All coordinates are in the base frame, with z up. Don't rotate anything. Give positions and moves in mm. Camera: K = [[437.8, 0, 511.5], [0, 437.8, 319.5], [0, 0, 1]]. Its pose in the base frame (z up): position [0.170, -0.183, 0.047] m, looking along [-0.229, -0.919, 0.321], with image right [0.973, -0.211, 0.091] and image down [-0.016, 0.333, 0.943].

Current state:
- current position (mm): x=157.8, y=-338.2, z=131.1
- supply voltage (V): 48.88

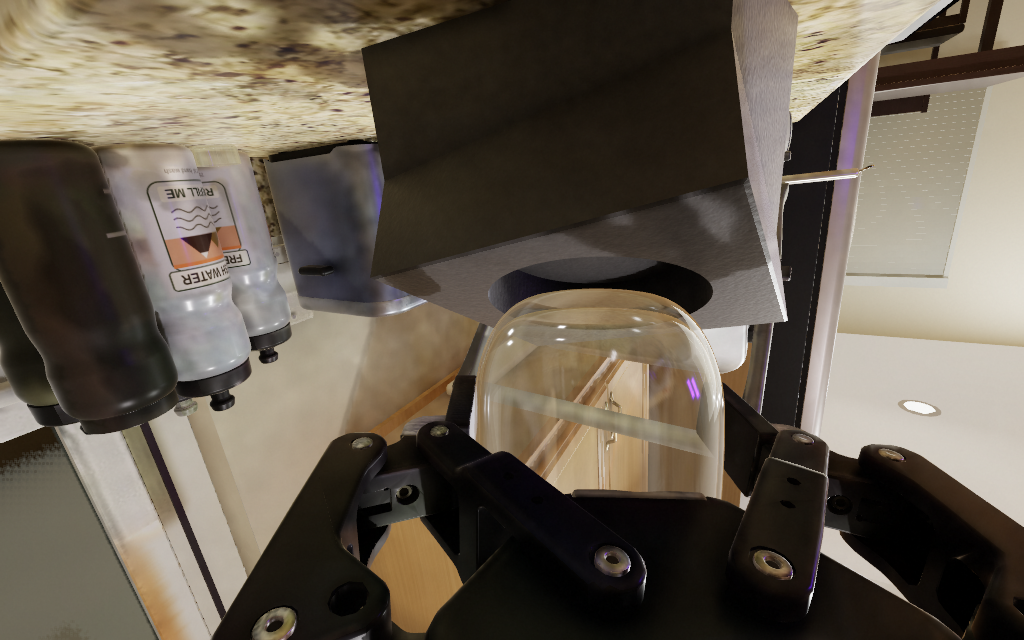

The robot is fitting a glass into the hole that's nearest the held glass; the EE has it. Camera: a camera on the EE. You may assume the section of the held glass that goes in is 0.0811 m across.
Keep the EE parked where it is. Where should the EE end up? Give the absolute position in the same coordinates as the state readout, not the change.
x=157.8, y=-338.2, z=131.1

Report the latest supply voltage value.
48.88 V

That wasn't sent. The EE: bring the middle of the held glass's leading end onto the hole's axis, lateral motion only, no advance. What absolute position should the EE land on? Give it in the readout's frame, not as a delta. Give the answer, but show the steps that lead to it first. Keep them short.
Now at x=157.8, y=-338.2, z=131.1
Move by x=0.0, y=-10.8, z=7.8
x: 157.8 + 0.0 = 157.8
y: -338.2 - 10.8 = -349.0
z: 131.1 + 7.8 = 138.9
Final answer: x=157.8, y=-349.0, z=138.9
